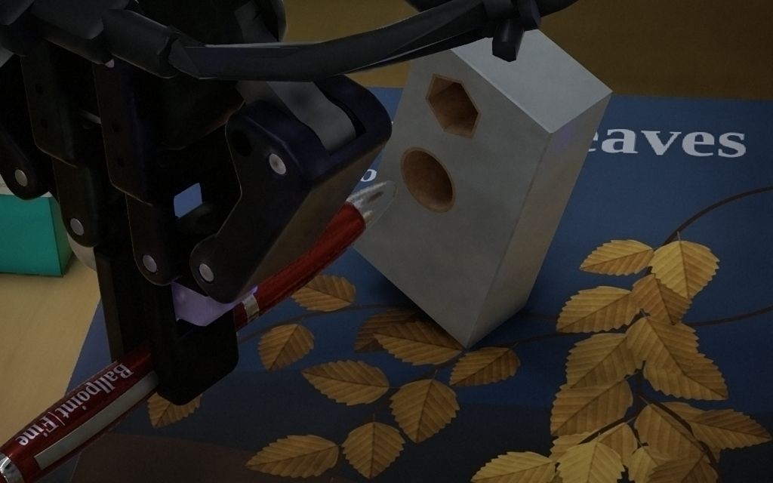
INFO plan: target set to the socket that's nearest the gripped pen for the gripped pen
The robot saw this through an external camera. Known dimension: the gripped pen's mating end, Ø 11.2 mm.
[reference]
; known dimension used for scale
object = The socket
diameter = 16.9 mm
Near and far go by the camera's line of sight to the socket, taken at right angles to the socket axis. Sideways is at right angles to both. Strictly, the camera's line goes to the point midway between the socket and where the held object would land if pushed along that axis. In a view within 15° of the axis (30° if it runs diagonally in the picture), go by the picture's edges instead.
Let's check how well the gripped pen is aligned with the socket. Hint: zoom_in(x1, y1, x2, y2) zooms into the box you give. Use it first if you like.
zoom_in(250, 40, 490, 280)
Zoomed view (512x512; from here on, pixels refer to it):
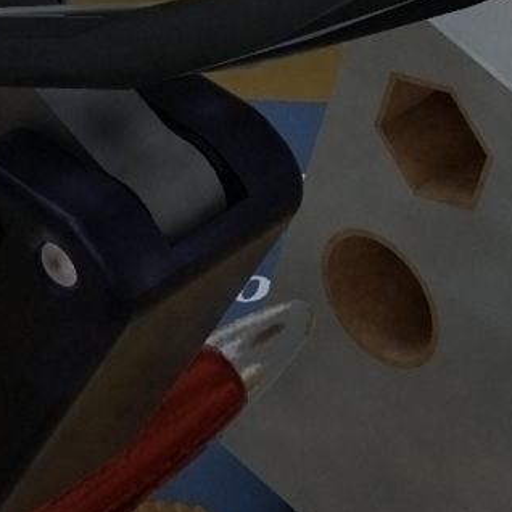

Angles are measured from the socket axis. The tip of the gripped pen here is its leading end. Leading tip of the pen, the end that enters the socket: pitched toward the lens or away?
Toward the lens

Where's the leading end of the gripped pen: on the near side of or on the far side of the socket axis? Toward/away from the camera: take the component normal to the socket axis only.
near side

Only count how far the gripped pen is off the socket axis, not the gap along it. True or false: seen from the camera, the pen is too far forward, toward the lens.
True

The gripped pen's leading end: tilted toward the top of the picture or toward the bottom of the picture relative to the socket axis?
up
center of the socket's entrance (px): (379, 298)
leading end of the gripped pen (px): (305, 312)
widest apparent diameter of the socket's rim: 141 px
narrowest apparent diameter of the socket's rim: 83 px
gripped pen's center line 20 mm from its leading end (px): (187, 400)
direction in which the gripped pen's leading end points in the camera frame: [0.69, -0.52, 0.50]
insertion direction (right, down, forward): [0.68, -0.47, 0.57]
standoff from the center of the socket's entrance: 12.3 mm
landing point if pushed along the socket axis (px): (375, 265)
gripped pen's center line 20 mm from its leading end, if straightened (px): (189, 391)
